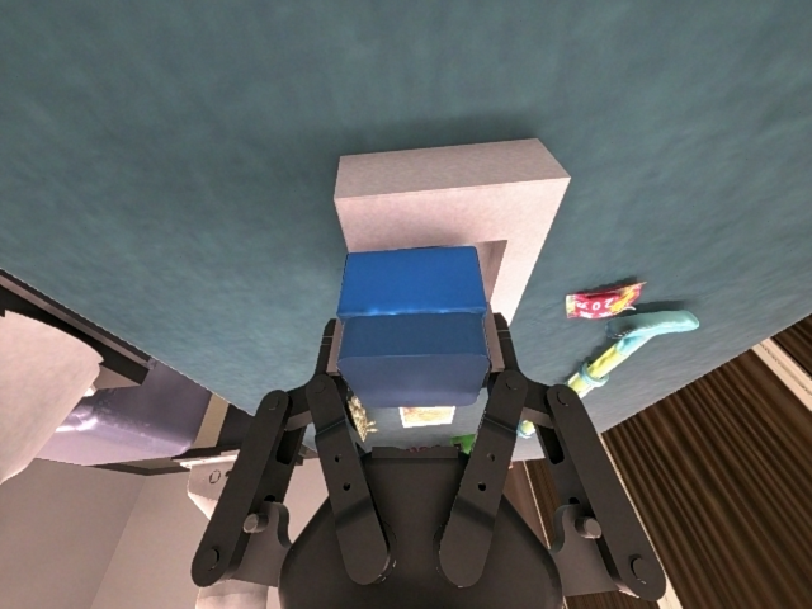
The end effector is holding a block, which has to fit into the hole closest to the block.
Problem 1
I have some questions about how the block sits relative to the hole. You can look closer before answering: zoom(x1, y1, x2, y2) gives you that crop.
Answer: zoom(210, 100, 560, 450)
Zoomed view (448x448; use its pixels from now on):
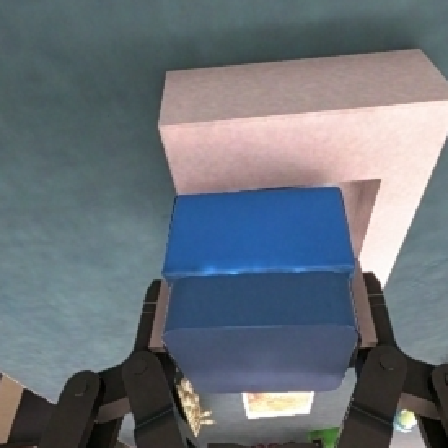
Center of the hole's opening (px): (292, 242)
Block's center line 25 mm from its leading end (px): (261, 290)
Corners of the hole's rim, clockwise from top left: (209, 193), (382, 178), (353, 277), (228, 289)
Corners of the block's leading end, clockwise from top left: (175, 194), (340, 185), (326, 280), (204, 284)
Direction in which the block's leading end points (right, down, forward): [0.01, -0.80, 0.61]
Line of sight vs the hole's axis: 50°
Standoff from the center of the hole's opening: 4.7 mm
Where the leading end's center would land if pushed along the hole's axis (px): (260, 235)
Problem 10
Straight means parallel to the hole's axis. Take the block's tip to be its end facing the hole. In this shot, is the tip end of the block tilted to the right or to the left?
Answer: It's tilted to the right.
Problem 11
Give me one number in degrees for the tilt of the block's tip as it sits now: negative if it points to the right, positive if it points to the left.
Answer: -5°
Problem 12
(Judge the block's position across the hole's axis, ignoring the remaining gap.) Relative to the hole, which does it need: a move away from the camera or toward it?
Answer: away
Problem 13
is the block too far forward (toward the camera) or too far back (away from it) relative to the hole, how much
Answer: too far forward, 8.1 mm
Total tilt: 5°
